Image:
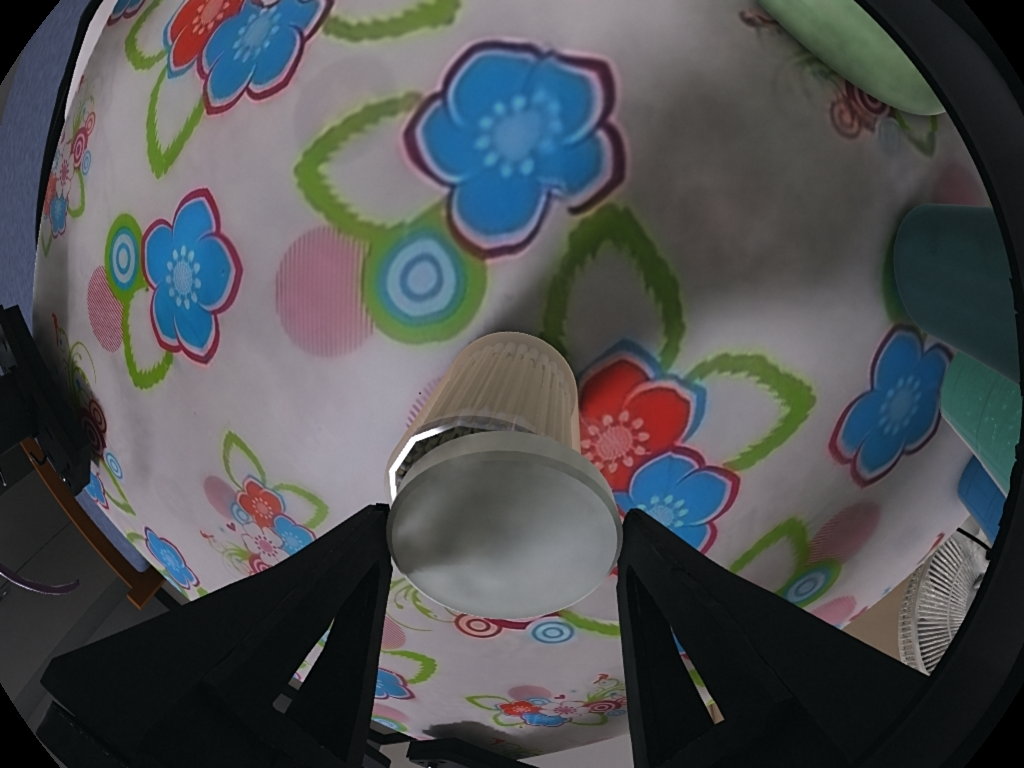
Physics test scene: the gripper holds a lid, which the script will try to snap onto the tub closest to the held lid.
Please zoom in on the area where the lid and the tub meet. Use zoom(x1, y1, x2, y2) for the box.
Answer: zoom(350, 268, 850, 768)
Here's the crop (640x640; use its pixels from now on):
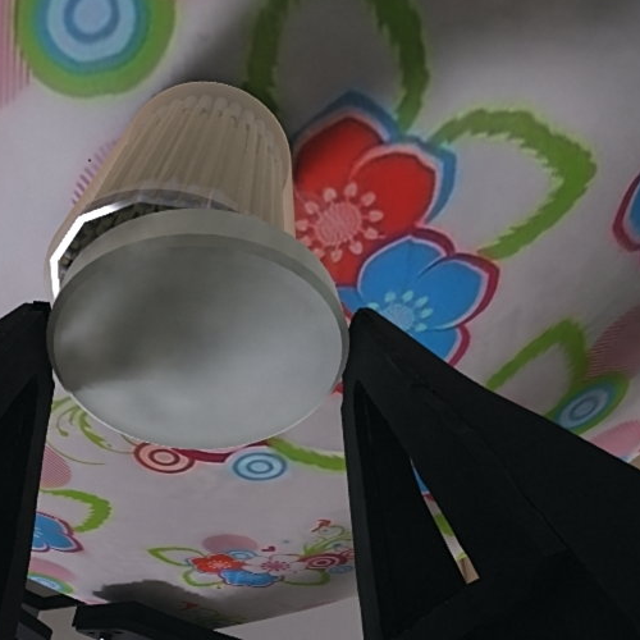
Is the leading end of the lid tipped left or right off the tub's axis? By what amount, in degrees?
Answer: left, 6°
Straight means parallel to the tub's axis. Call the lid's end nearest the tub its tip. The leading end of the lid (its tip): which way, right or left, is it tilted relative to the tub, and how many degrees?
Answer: Left, 6°
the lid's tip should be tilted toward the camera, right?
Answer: yes
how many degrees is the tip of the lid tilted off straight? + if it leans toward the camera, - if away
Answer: -2°
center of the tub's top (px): (166, 305)
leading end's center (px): (199, 333)
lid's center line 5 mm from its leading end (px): (198, 351)
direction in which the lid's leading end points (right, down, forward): [0.00, -0.37, 0.93]
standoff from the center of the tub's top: 6.9 mm
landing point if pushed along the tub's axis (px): (203, 310)
